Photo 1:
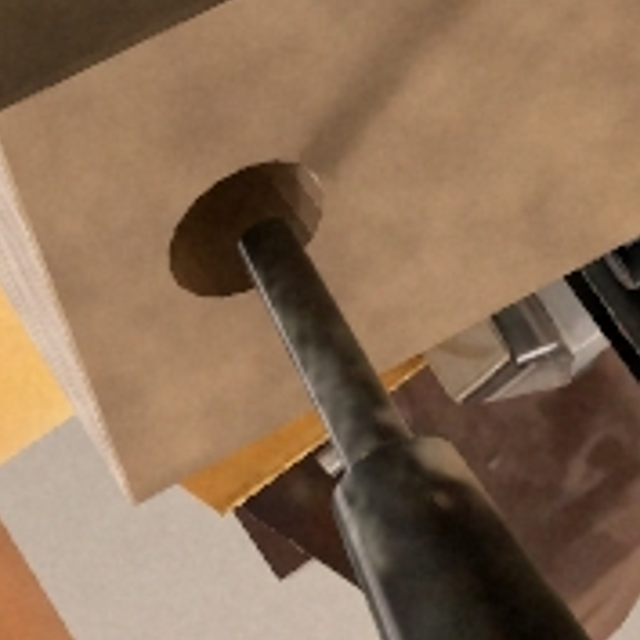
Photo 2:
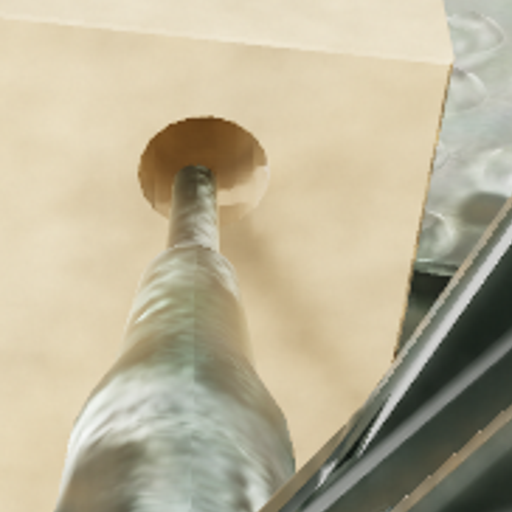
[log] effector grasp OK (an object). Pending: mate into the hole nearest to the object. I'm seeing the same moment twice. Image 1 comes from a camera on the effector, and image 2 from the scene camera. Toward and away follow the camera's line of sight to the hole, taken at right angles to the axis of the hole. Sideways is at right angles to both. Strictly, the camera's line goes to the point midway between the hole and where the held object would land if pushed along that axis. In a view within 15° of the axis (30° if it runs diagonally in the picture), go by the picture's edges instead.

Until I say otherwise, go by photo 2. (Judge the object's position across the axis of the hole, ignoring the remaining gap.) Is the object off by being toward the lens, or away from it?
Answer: Away from the lens, 1 mm.

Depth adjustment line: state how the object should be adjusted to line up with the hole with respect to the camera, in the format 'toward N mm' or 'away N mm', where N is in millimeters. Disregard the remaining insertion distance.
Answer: toward 1 mm

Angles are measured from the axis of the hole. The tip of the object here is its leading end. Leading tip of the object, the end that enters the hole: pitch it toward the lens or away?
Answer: Toward the lens

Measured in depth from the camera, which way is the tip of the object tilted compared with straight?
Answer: Away from the camera

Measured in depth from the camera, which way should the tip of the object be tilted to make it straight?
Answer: Toward the camera

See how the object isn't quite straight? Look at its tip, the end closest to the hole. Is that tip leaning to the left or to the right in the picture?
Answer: Right

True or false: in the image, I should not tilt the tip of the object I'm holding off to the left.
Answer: False

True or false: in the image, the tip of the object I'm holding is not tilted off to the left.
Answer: True

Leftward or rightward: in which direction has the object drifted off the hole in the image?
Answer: Leftward
